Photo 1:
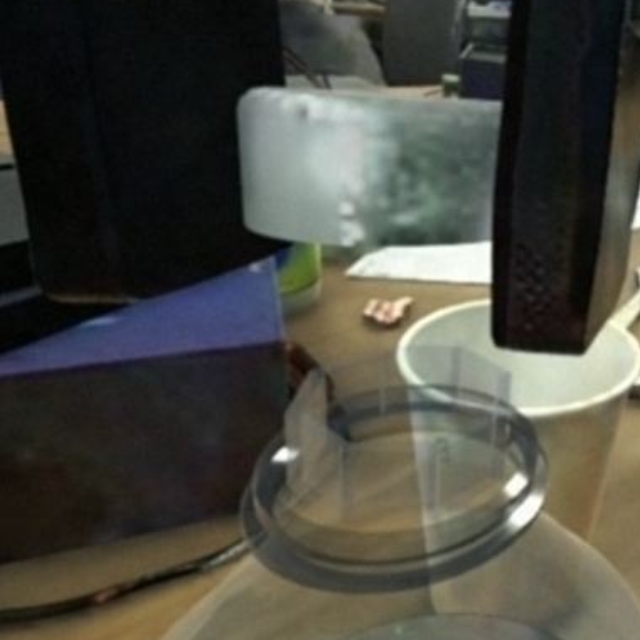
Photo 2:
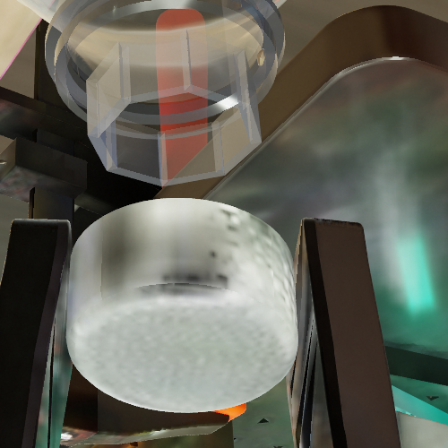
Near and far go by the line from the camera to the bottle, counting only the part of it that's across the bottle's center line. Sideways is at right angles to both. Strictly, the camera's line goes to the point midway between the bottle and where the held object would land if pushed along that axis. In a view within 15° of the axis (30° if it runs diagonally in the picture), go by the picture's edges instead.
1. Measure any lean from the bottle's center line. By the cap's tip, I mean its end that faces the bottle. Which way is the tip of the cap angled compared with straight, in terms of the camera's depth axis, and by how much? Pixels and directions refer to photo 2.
Away from the camera, 8°
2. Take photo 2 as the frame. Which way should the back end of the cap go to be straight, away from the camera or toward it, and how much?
Away from the camera, 8 degrees.
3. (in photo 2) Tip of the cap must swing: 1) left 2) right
1
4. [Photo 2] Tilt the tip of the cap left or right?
Left
